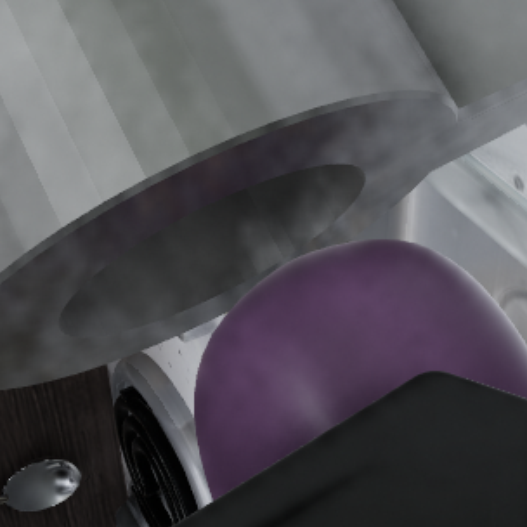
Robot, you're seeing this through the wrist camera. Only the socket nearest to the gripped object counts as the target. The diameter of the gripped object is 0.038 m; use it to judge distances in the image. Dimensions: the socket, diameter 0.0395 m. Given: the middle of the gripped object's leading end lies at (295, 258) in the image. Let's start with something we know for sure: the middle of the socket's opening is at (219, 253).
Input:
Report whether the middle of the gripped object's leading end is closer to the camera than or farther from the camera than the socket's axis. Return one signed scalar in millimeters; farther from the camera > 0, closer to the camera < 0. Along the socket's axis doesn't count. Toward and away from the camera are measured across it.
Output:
-2.7

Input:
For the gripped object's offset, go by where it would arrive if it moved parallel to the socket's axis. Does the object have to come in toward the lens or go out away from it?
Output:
out

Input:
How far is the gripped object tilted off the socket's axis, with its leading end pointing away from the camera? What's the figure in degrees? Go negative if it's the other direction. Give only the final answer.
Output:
1

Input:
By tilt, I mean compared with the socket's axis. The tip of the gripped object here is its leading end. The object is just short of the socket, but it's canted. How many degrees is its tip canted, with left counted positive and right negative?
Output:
-2°

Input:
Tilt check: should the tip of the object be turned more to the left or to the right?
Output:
left

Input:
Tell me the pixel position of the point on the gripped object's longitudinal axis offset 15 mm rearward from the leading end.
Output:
(351, 376)

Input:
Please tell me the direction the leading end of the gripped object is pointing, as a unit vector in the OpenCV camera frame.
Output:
[-0.45, -0.85, 0.29]

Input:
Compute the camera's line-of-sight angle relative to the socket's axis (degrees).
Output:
75 degrees

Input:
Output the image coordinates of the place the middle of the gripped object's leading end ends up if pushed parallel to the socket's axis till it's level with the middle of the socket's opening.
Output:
(274, 218)

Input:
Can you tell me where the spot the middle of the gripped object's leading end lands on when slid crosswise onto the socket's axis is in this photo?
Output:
(239, 293)
